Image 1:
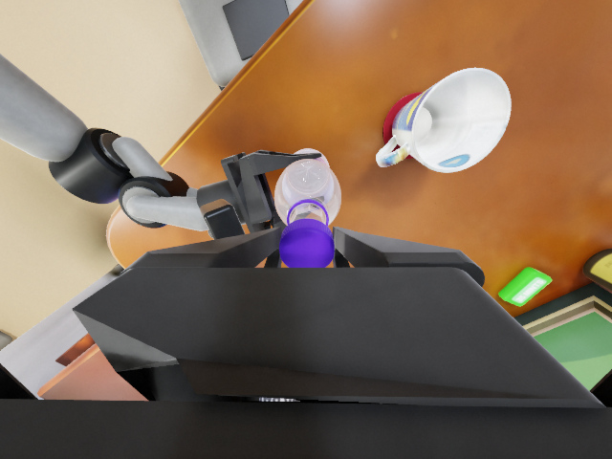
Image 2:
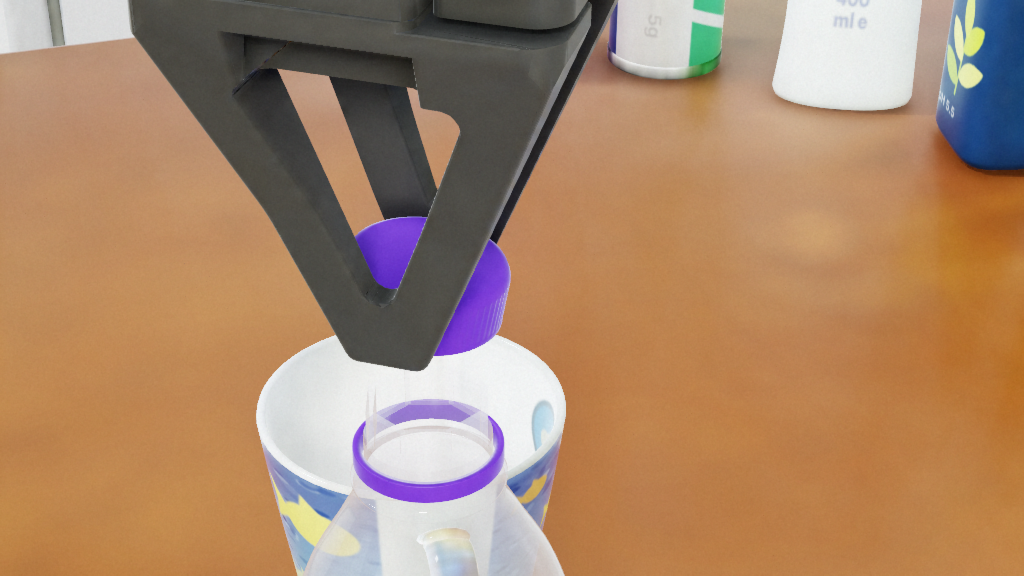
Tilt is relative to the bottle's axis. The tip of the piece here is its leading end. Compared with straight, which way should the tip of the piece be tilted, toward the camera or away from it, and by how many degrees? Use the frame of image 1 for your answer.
Away from the camera, 8.0°
